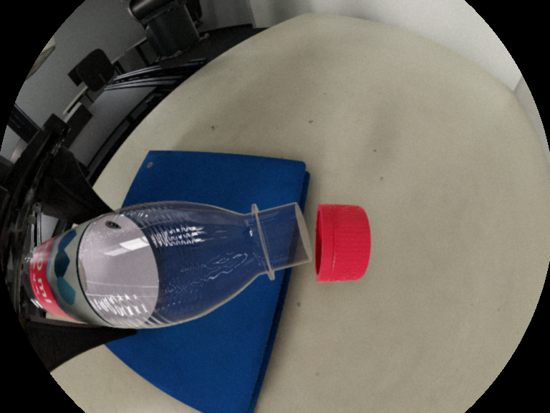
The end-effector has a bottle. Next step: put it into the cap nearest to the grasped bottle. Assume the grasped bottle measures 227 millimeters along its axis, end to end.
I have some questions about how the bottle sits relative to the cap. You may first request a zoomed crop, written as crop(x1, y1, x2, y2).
crop(110, 100, 360, 350)
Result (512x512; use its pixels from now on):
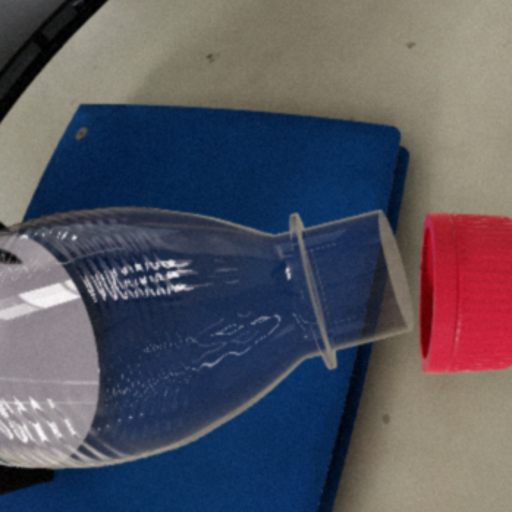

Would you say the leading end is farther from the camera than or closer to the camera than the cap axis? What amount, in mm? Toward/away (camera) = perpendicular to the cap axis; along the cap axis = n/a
Can't tell exactly from this view: probably between 4.0 mm closer and 9.0 mm farther. A closer look or another angle would help.

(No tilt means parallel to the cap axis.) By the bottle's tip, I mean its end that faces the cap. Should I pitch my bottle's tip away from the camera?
No.

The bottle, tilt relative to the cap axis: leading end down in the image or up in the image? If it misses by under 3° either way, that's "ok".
Up

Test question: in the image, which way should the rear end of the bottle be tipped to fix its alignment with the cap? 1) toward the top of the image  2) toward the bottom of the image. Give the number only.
1

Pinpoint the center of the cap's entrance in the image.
(426, 292)

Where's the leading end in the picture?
(395, 270)

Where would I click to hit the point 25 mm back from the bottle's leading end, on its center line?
(275, 300)

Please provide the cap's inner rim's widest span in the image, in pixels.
132

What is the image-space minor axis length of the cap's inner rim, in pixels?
13

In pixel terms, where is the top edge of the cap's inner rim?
(427, 227)

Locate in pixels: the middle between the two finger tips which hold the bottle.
(31, 368)

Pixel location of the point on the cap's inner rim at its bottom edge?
(423, 358)

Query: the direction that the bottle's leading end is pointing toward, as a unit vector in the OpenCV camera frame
[0.97, -0.25, 0.02]

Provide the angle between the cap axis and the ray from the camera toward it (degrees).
84.4

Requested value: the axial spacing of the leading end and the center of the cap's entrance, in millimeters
6.2

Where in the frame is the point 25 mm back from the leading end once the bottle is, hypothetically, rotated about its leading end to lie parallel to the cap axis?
(274, 266)

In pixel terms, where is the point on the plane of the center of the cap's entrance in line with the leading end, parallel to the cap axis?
(425, 270)
